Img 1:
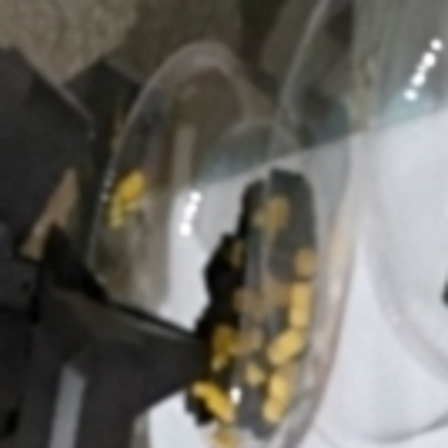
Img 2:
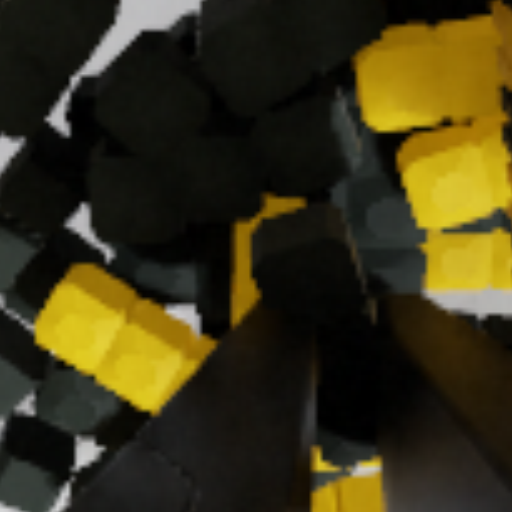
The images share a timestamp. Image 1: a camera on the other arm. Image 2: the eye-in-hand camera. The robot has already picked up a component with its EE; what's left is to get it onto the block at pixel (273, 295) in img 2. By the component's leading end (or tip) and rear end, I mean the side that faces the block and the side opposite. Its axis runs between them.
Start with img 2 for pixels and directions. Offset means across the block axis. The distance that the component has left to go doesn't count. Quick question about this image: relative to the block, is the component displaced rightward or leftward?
It's displaced rightward.

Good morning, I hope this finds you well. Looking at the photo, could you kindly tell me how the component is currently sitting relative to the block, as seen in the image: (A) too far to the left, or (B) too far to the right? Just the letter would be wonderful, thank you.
B

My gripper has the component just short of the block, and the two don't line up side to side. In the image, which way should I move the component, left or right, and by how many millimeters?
Left, 4.9 mm

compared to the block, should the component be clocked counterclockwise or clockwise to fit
clockwise

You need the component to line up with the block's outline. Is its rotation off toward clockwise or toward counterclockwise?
It's off toward counterclockwise.
